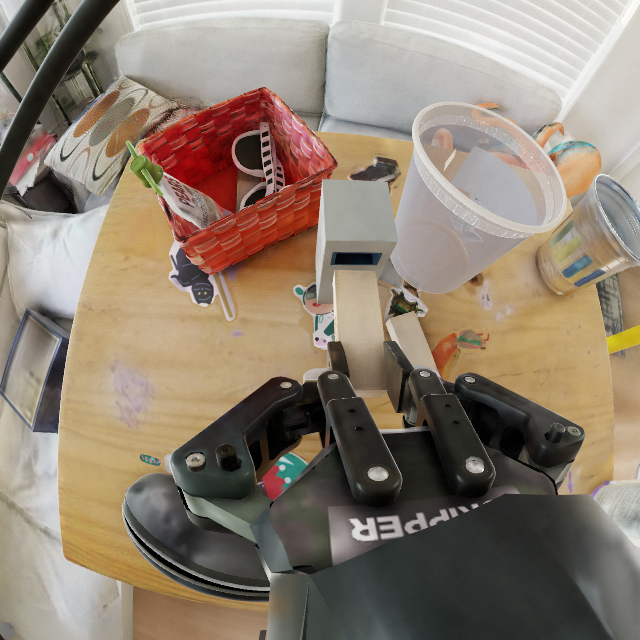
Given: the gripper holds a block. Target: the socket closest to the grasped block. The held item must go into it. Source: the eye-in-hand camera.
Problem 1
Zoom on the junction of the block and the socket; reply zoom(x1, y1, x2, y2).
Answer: zoom(270, 210, 480, 420)
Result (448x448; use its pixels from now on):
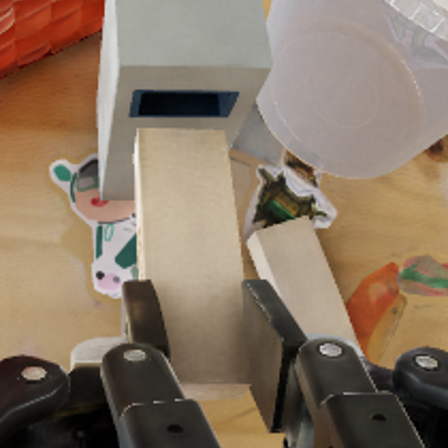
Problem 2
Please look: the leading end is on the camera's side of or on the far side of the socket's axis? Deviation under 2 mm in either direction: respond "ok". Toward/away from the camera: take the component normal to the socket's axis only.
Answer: ok
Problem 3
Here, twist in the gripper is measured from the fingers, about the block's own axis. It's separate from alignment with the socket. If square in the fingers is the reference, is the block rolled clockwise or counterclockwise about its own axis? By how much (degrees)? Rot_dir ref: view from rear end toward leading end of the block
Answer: 0°
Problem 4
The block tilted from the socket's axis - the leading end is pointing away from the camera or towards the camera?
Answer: away
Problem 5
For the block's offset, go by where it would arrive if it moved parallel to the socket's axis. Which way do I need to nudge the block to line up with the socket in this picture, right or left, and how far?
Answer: Right, 2 mm
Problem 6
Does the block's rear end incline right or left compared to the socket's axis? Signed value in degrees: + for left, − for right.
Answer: 0
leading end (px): (178, 142)
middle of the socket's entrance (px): (183, 104)
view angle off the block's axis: 53°
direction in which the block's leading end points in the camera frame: [-0.01, -0.87, 0.50]
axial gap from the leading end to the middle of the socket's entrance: 12 mm
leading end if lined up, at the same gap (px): (186, 142)
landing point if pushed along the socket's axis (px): (175, 105)
